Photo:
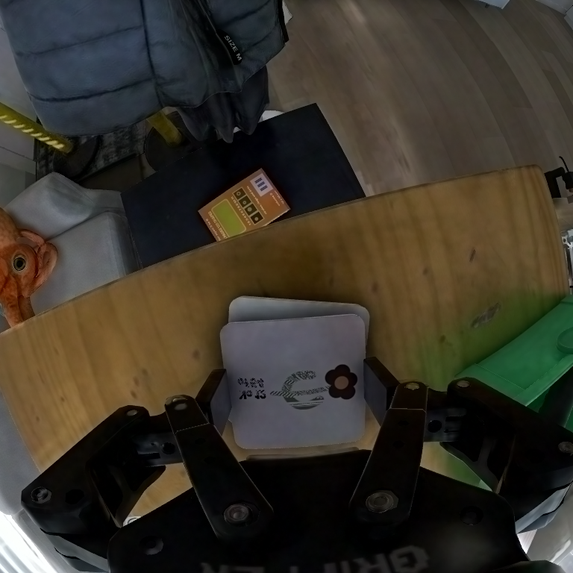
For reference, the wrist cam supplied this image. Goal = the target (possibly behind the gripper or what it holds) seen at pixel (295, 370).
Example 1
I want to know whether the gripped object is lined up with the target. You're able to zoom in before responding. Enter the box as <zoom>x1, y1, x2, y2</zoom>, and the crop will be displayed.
<zoom>140, 240, 410, 510</zoom>
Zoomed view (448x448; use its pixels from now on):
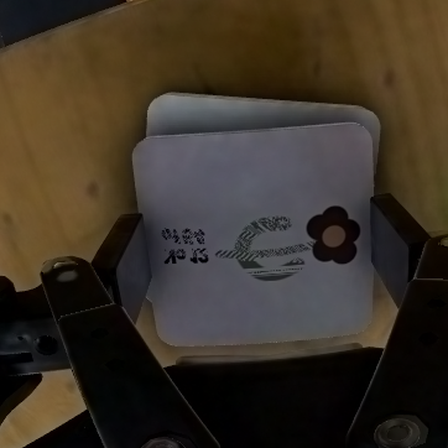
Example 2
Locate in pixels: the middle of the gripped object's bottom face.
(258, 242)
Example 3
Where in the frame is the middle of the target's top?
(257, 216)
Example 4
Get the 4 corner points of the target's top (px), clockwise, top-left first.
(149, 90), (386, 111), (353, 319), (140, 302)
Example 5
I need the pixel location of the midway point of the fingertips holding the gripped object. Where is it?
(255, 228)
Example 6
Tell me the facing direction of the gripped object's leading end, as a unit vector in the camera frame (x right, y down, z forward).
[0.01, -0.05, 1.00]
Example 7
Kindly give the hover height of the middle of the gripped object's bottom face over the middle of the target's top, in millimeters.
2
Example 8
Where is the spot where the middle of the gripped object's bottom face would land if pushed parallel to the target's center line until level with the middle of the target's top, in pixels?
(258, 239)
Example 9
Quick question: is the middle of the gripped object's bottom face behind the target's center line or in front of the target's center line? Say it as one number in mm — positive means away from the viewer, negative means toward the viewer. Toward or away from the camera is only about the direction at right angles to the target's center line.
+8
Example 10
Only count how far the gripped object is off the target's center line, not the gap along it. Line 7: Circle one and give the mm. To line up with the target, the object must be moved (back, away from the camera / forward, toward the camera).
Forward, toward the camera, 8 mm
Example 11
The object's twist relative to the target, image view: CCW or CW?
CCW
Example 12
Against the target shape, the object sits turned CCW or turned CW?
CCW
